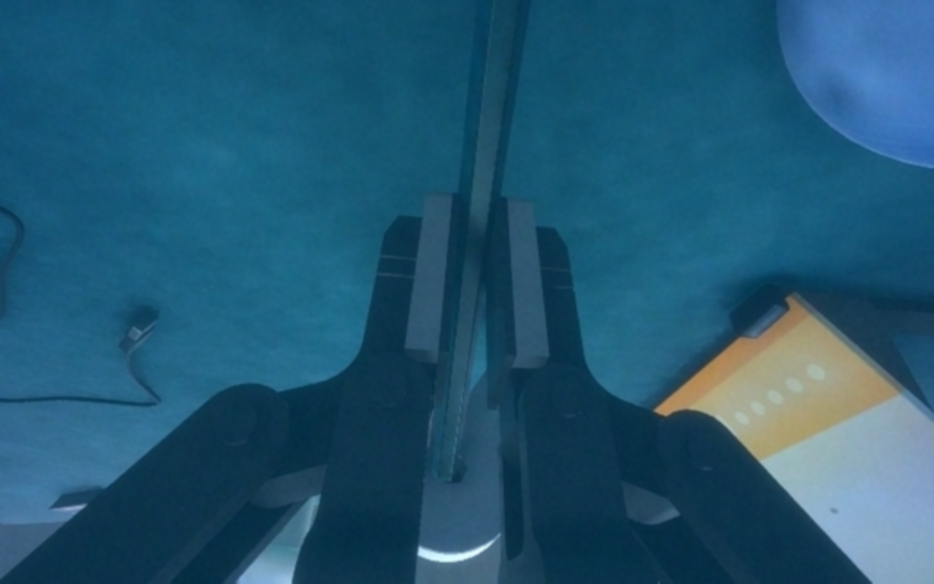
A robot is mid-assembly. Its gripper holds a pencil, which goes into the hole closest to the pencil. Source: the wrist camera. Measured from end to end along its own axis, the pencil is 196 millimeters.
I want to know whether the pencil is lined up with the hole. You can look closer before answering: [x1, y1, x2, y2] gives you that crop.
[350, 370, 500, 520]
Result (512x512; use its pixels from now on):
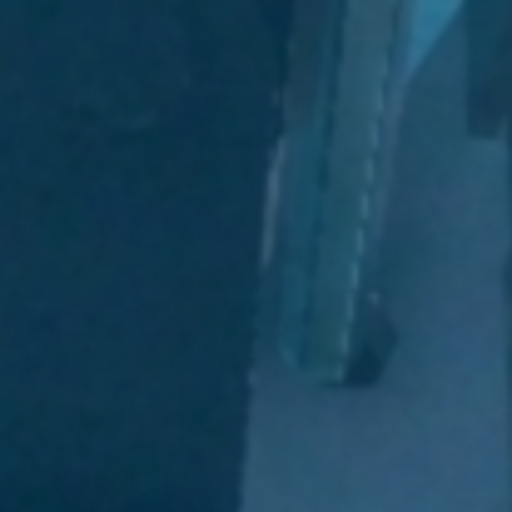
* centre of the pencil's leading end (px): [320, 347]
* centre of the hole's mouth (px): [346, 337]
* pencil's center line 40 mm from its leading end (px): [351, 102]
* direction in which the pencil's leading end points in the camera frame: [-0.10, 0.76, 0.64]

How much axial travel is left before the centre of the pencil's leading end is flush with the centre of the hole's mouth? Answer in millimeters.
Unclear from nearly end-on: about 0 to 5 mm. A look from the side would settle it.
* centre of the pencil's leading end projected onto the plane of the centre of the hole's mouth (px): [319, 352]
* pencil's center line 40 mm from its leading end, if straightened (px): [346, 217]

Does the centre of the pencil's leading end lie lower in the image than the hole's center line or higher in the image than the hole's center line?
lower

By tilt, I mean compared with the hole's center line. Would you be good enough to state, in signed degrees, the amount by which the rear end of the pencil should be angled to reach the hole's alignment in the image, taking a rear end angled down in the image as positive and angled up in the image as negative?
+15°

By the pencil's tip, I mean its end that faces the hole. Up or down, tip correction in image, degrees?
Up 15°

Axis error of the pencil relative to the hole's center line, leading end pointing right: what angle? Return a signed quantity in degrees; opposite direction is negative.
0
